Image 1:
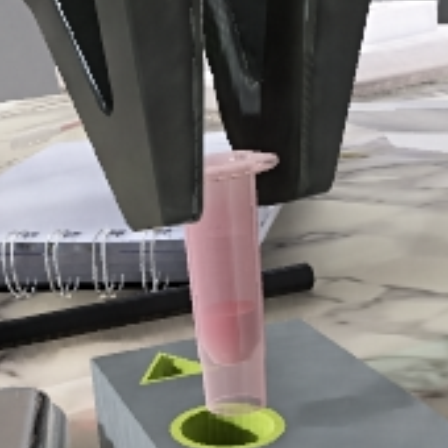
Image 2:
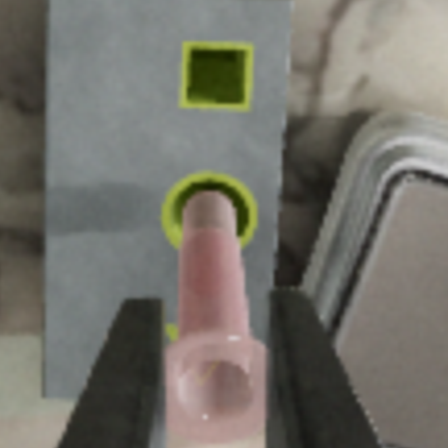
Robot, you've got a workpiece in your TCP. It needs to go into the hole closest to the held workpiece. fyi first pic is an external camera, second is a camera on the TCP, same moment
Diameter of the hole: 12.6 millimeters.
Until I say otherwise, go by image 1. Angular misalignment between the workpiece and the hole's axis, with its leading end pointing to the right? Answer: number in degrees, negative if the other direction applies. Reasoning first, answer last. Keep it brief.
Leading end at (236, 404)
30 mm back along its center line: (216, 182)
If it were straight, that would be at (224, 183)
The difference has a component of 7.7 px to the left
At about 8.44 px/mm, that's 7.7 / 8.44 = 0.9 mm
Its rear end leans asin(0.9 / 30) = 2° that way, so its leading end points to the right
Answer: 2

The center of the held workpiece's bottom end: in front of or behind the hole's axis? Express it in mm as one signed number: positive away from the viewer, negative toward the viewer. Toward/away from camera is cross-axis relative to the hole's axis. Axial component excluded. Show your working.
Image 1: leading end at (236, 404), hole at (226, 426)
Image 2: leading end at (208, 213), hole at (209, 216)
Let g be the gap along the axis, d the offset away from image 1's camera, and s the offset to the right in image 1
s ≈ 1.5 mm
In image 1 it looks 2.9 mm out along the axis: 0.9 g + 0.44 d = 2.9
In image 2 it looks -0.4 mm out along the axis: 0.52 g + 0.78 d - 0.35 s = -0.4
Solving: g = 4.7 mm, d = -2.9 mm
Answer: -2.9

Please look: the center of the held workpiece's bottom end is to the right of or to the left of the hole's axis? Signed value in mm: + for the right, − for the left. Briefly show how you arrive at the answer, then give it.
Leading end at (236, 404), hole at (226, 426)
Gap along the axis ≈ 4.6 mm
Pushed straight in, it lands at (238, 435)
Its miss has a component of 11.1 px to the right
Scale that way ≈ 7.59 px/mm
Offset = 11.1 / 7.59 = 1.5 mm
Answer: 1.5

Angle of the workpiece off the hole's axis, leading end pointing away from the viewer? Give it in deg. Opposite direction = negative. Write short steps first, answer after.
If it were straight, the workpiece would be seen about 65° from end-on
It's seen about 69° from end-on
Its rear end leans 69 - 65 = 4° away from the viewer, so its leading end points toward the viewer
Answer: -4
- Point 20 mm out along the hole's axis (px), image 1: (218, 290)
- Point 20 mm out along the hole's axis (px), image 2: (212, 299)
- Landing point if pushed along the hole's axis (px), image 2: (207, 197)

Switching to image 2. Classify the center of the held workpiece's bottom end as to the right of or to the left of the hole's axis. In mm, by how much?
Left, 0.1 mm

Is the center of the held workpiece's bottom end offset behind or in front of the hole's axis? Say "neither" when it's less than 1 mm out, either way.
In front

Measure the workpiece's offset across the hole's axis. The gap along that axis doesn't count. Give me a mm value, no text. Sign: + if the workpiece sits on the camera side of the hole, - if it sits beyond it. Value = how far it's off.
3.3
